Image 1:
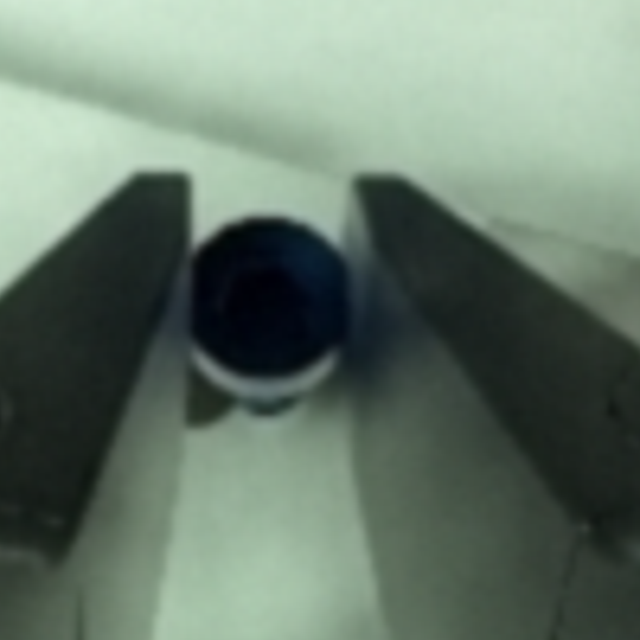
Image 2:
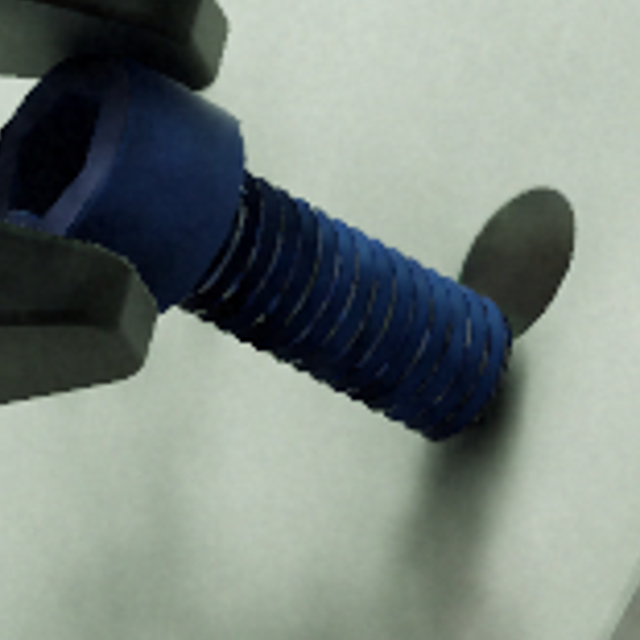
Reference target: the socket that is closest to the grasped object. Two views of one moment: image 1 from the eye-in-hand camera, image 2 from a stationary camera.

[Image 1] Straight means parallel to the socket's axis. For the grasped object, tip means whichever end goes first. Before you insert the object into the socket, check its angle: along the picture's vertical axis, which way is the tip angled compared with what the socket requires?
Up

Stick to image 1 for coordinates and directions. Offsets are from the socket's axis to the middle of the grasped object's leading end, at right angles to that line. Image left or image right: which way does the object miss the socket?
Image right

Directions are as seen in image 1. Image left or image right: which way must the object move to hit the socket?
Image left

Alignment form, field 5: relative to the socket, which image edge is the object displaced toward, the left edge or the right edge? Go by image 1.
Right edge
